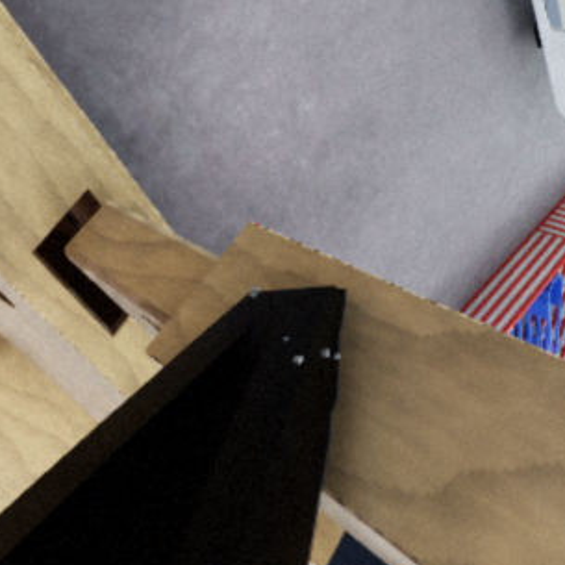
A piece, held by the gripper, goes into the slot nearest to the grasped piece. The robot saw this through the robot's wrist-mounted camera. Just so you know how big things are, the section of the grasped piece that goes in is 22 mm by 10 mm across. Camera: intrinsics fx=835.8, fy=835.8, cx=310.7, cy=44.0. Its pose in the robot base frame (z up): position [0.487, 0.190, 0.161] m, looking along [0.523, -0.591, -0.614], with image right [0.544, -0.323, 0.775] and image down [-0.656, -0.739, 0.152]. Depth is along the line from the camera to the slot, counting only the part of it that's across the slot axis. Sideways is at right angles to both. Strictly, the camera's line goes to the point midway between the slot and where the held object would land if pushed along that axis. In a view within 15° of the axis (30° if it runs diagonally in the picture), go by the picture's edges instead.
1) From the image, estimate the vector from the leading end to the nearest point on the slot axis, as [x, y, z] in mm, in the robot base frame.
[-1.6, -0.3, 0.0]
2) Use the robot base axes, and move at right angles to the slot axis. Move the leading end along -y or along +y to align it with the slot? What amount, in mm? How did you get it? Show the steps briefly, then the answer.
Move toward the bottom of the picture ≈ 1.7 mm, along [-0.95, -0.30, 0.00]
Move to the far side ≈ -0.2 mm, along [0.30, -0.95, 0.00]
y: 1.7 × -0.3 + -0.2 × -0.95 = -0.3 mm
Answer: -y, 0.3 mm
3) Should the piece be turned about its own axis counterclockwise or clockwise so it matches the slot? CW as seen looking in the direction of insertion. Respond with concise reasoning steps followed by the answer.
Across its leading end, its midline runs from (105, 293) to (150, 240)
Matched to the slot, that would run from (104, 292) to (150, 241)
So it's rolled about 2° counterclockwise
Answer: clockwise
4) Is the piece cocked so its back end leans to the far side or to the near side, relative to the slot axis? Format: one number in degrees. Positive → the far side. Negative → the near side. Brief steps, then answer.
If it were straight, the piece would be seen about 45° from end-on
It's seen about 33° from end-on
Its back end leans 45 - 33 = 12° to the near side, so its leading end points to the far side
Answer: -12
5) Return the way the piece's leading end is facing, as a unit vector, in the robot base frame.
[0.12, -0.18, -0.98]
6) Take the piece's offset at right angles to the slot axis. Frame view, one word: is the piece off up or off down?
up
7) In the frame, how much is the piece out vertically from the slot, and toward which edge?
1.7 mm, toward the top edge
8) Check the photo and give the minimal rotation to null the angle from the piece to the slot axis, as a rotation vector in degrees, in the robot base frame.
[11, 7, 0]
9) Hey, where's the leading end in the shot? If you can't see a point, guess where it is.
(128, 266)
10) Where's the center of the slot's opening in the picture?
(100, 265)
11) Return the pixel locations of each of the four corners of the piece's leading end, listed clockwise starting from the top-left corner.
(106, 195), (190, 282), (148, 333), (58, 248)
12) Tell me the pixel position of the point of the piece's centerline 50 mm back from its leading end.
(345, 404)
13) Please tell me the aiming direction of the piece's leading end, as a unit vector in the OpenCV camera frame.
[-0.63, -0.09, 0.77]
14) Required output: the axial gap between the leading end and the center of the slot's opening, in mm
5.2 mm
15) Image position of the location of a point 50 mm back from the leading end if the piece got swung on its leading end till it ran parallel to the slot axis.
(404, 402)
